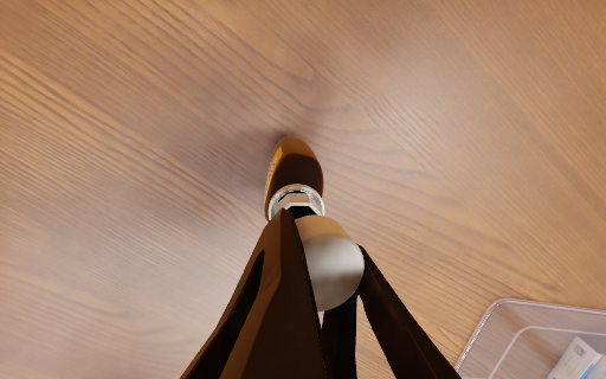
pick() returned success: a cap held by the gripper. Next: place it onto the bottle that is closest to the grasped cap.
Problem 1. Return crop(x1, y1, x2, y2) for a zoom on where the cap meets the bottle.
crop(240, 150, 400, 310)
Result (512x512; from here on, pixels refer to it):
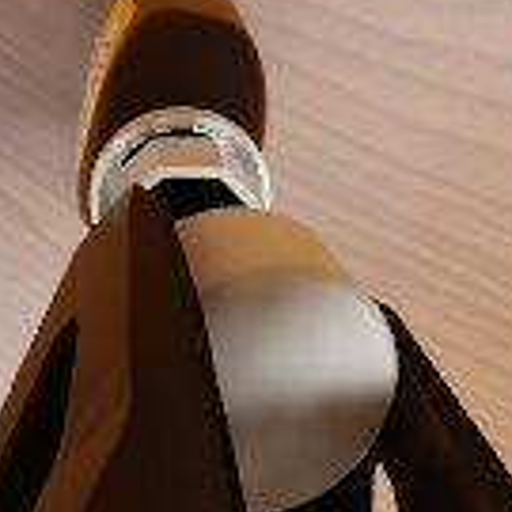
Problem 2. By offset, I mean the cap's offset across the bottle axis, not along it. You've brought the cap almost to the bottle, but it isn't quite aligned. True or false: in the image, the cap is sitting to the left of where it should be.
False
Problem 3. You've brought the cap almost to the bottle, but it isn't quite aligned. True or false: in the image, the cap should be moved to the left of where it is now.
True
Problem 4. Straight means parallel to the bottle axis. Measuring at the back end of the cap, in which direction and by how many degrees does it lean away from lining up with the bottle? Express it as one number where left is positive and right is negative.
-9°
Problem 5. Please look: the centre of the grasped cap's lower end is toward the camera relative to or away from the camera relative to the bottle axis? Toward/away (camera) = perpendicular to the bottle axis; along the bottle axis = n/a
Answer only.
toward
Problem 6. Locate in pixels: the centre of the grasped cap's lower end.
[226, 325]
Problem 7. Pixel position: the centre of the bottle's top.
[188, 238]
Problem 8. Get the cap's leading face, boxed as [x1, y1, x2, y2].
[99, 206, 345, 436]
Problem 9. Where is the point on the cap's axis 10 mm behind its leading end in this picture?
[251, 370]
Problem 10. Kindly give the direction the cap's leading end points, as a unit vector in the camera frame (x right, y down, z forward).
[-0.24, -0.26, 0.93]
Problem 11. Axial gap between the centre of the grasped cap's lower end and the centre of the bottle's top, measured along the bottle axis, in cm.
2.92 cm
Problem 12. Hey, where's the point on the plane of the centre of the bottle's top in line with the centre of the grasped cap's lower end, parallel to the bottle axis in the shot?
[201, 215]
